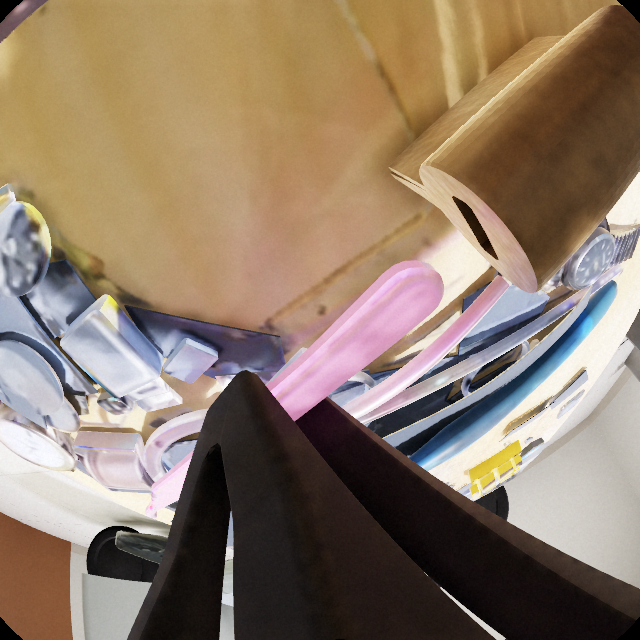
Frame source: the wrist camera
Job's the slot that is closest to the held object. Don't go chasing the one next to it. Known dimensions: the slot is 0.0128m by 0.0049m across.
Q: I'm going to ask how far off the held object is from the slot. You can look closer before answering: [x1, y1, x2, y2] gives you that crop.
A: [240, 110, 550, 420]
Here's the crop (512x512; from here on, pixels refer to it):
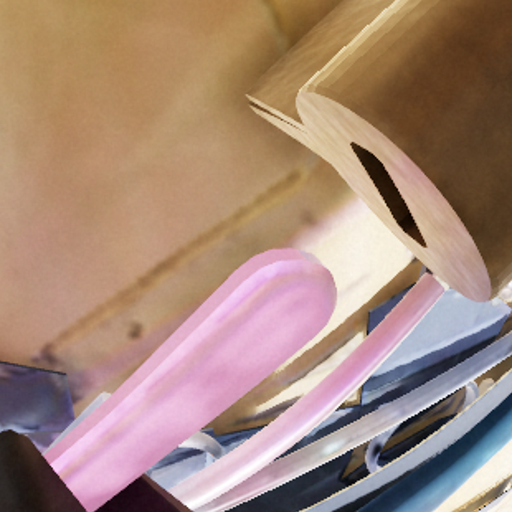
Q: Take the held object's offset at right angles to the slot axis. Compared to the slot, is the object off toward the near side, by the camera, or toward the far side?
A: Toward the far side, 2.9 mm.
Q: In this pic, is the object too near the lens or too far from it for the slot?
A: Too far
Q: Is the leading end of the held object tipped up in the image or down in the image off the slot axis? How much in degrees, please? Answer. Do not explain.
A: down, 1°
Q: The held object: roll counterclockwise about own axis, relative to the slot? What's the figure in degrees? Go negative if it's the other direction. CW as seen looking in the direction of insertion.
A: 2
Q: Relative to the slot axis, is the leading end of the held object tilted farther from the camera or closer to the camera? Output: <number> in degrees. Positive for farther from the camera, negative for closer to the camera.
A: -1
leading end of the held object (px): [326, 266]
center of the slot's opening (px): [392, 198]
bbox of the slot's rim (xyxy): [350, 141, 427, 248]
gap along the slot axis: 8.1 mm
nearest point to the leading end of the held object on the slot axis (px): [325, 262]
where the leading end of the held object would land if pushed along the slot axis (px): [389, 206]
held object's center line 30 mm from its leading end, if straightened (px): [103, 463]
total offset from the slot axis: 2.9 mm
